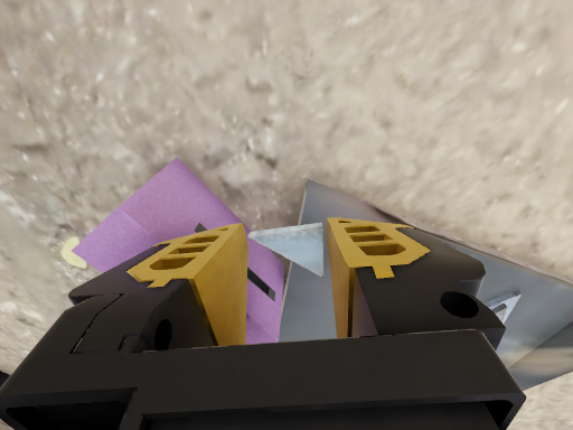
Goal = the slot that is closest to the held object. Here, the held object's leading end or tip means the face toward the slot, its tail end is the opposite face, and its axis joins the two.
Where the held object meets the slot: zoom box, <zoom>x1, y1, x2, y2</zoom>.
<zoom>170, 140, 400, 370</zoom>
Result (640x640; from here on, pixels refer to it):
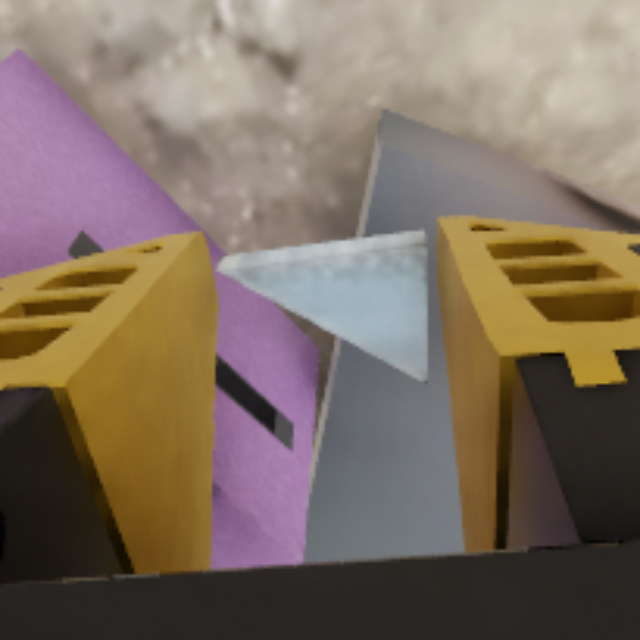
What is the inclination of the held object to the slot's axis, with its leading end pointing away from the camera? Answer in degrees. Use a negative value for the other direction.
10
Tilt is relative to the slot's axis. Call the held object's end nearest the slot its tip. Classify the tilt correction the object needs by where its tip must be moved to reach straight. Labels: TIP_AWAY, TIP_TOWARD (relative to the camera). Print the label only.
TIP_TOWARD
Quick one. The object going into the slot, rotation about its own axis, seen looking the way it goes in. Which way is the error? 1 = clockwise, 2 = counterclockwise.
2
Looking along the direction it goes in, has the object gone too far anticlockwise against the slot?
Yes
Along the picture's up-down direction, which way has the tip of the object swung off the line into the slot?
Downward
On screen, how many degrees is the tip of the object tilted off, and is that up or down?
9°, down
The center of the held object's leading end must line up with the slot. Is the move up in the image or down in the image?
up
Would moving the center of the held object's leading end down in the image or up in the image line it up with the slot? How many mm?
up, 9.0 mm
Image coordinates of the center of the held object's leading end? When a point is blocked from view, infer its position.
(327, 324)
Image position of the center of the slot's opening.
(191, 347)
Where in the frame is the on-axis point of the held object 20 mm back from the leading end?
(407, 252)
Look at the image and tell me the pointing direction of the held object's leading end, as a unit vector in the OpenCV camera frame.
[-0.61, 0.63, 0.48]
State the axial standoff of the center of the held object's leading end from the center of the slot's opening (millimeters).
24.7 mm
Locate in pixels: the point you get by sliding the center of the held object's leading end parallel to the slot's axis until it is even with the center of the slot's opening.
(219, 389)
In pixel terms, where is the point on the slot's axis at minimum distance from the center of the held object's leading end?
(298, 278)
